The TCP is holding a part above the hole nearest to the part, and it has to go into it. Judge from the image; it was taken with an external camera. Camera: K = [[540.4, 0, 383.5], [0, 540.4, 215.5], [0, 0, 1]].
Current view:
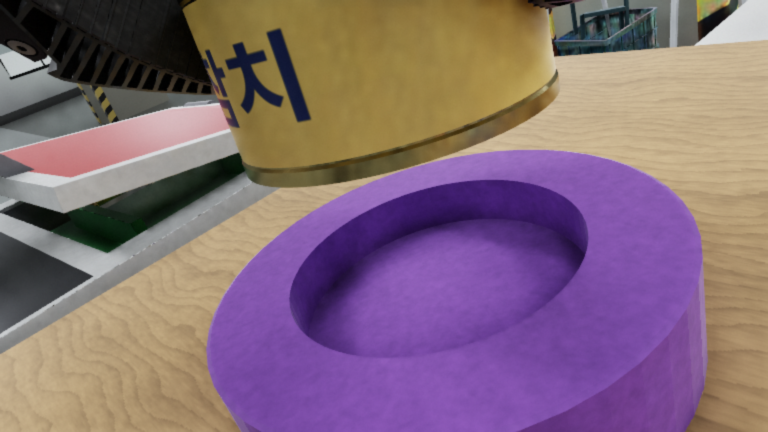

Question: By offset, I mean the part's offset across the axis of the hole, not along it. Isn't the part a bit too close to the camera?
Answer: No
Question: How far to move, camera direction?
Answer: 3.4 mm toward the camera.
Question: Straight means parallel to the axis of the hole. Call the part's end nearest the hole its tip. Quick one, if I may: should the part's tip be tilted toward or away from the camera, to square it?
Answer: Away
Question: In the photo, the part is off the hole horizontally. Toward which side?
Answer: The right side
